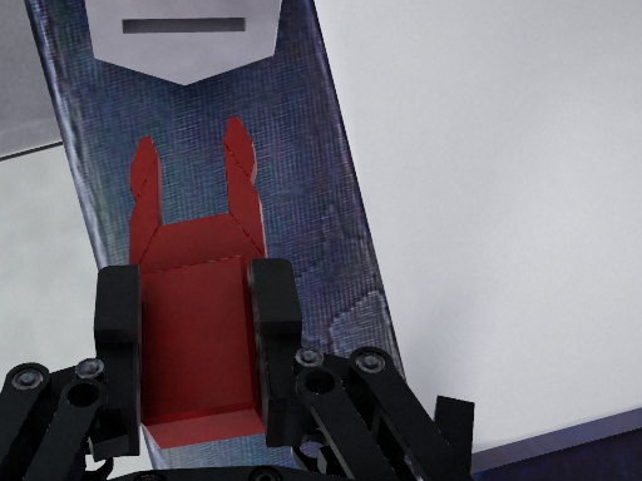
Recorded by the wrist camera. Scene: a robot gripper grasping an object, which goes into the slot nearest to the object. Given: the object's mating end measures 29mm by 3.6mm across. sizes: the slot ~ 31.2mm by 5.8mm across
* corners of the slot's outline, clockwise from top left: (121, 19), (246, 17), (245, 31), (122, 33)
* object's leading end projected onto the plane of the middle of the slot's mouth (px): (187, 26)
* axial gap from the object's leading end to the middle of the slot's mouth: 31.0 mm

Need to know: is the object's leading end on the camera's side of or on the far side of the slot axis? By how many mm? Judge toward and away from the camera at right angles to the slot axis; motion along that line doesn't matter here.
far side, 0.2 mm

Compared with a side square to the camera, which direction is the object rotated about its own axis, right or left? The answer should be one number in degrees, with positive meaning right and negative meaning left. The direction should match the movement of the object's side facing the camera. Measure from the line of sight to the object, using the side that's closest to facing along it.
-13
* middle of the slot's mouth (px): (184, 25)

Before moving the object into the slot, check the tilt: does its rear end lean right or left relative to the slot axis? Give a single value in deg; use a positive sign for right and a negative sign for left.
1

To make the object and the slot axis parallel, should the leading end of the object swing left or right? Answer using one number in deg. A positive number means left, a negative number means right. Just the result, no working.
-1

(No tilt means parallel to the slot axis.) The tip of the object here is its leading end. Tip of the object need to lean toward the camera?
Yes

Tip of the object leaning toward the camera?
No
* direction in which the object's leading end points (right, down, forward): [-0.05, -0.76, 0.65]
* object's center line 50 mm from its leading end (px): (200, 309)
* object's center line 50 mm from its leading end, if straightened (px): (196, 335)
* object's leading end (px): (190, 131)

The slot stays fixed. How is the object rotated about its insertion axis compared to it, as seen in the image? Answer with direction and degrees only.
counterclockwise 15 degrees

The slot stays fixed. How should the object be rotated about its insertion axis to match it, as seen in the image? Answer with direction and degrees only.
clockwise 15 degrees
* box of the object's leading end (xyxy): [138, 115, 242, 147]

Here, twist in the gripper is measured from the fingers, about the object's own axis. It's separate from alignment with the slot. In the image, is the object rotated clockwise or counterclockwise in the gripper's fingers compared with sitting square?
counterclockwise

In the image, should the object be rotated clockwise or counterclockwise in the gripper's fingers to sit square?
clockwise
